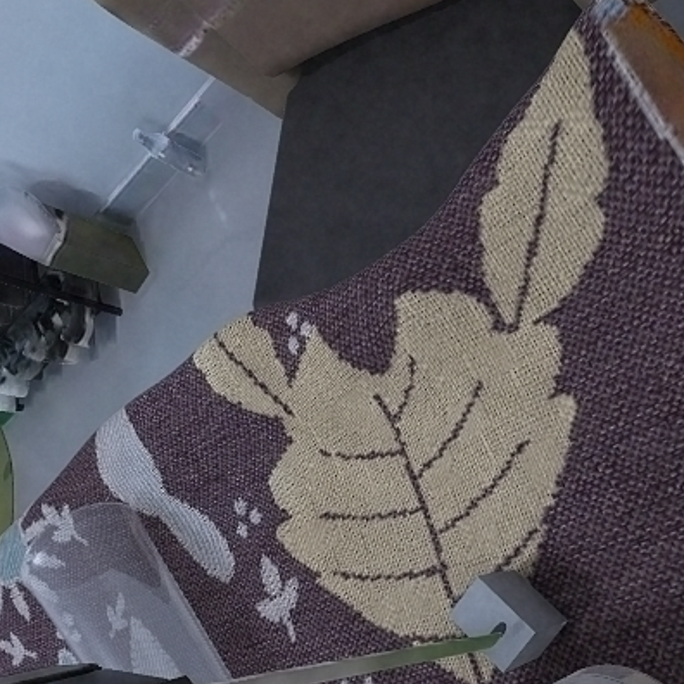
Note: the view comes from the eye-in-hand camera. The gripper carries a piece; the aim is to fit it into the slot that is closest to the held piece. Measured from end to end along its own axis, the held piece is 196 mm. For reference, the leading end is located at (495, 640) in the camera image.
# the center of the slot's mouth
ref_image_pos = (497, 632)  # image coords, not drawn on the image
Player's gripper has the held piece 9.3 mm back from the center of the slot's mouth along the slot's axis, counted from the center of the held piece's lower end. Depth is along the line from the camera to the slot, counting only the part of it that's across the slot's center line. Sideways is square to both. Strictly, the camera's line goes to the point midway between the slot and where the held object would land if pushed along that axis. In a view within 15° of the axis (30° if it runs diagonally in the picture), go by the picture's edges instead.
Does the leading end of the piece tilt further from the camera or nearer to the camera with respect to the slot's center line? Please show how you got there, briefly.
Leading end at (495, 640)
50 mm back along its center line: (416, 656)
If it were straight, that would be at (431, 663)
The difference has a component of 12.6 px further from the camera
At about 2.49 px/mm, that's 12.6 / 2.49 = 5.1 mm
Its back end leans asin(5.1 / 50) = 6° that way, so its leading end points nearer to the camera
So: Nearer

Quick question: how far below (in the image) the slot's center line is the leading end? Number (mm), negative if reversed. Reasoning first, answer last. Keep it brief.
Leading end at (495, 640), slot at (497, 632)
Gap along the axis ≈ 9.3 mm
Pushed straight in, it lands at (505, 637)
Its miss has a component of 6.4 px toward the bottom of the picture
Scale that way ≈ 2.61 px/mm
Offset = 6.4 / 2.61 = 2.5 mm
So: 2.5
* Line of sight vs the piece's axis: 33 degrees
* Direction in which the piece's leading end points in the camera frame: [0.69, 0.13, 0.72]
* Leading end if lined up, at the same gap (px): (487, 636)
